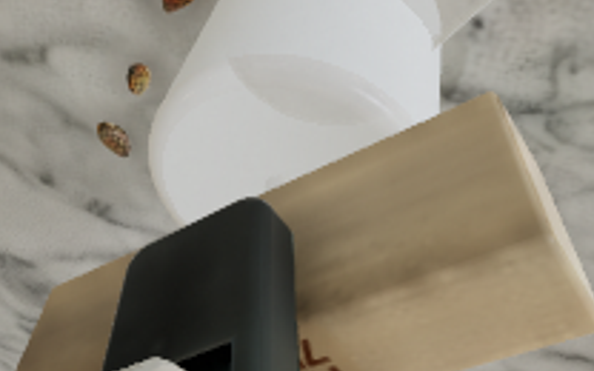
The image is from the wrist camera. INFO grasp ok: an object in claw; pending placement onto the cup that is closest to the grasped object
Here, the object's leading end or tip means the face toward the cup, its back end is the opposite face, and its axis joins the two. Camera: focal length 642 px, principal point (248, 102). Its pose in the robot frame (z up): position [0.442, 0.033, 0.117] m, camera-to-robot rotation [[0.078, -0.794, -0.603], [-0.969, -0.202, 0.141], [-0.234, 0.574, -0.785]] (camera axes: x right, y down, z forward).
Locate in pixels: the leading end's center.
(265, 234)

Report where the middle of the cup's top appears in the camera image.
(281, 192)

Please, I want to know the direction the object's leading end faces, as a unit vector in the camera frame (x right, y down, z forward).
[0.10, -0.55, 0.83]

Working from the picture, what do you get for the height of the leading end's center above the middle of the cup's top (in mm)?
6.1 mm

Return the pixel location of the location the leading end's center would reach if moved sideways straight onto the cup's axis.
(273, 221)

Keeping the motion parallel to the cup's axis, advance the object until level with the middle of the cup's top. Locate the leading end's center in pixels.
(274, 205)

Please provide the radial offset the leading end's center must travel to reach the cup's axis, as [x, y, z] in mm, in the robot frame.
[3.0, -0.8, 0.0]

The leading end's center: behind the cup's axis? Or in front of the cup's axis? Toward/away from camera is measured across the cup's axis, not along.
Behind

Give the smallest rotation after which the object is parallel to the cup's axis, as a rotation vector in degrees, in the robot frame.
[-8, -3, 0]

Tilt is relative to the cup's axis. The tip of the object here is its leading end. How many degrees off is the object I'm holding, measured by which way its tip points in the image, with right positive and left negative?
-7°

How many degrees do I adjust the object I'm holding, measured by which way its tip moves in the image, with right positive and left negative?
7°

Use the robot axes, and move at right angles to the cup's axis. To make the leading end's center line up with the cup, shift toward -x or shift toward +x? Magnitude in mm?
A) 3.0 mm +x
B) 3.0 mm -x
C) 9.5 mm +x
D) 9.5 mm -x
A

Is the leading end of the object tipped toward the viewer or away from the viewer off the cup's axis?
Away

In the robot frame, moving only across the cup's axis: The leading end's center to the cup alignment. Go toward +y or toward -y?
-y
